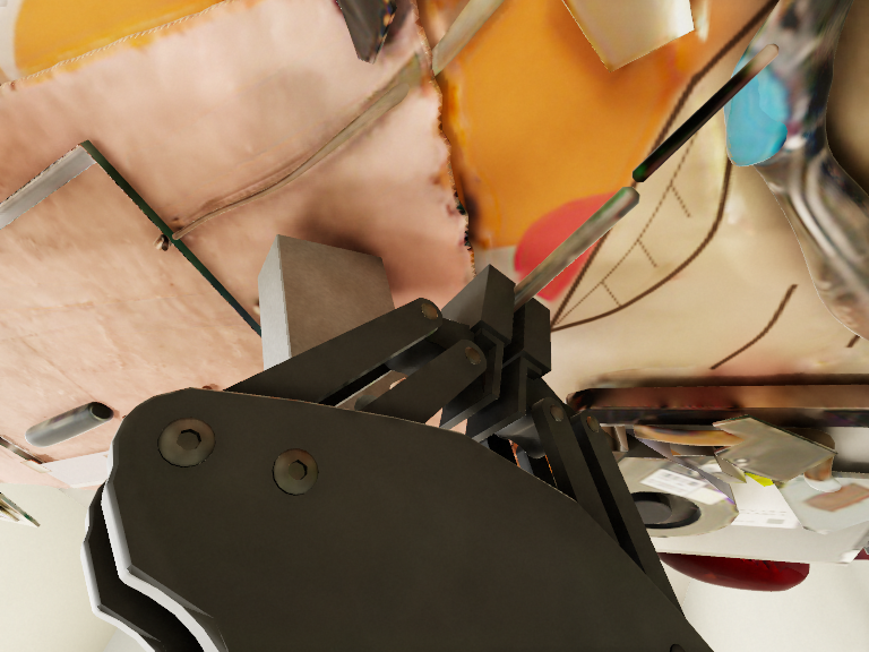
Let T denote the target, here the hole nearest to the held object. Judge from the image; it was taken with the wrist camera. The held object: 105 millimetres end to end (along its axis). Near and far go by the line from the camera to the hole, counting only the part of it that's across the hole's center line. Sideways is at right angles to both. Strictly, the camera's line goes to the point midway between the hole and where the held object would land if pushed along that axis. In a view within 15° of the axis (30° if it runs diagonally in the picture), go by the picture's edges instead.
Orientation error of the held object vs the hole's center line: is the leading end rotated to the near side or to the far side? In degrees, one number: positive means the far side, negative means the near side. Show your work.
If it were straight, the held object would be seen about 41° from end-on
It's seen about 48° from end-on
Its rear end leans 48 - 41 = 7° to the far side, so its leading end points to the near side
Final answer: -7
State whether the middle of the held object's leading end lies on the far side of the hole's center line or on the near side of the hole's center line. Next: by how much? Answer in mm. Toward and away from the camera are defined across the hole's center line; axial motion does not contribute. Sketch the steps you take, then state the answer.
Leading end at (401, 398), hole at (371, 410)
Gap along the axis ≈ 11.3 mm
Pushed straight in, it lands at (383, 415)
Its miss has a component of 5.4 px to the far side
Scale that way ≈ 2.76 px/mm
Offset = 5.4 / 2.76 = 2.0 mm
Final answer: far side, 2.0 mm
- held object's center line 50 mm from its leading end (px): (527, 281)
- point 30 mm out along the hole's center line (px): (423, 358)
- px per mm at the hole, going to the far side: 2.8
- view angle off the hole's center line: 37°
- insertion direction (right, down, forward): [-0.53, 0.56, 0.64]
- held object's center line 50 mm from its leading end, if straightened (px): (517, 289)
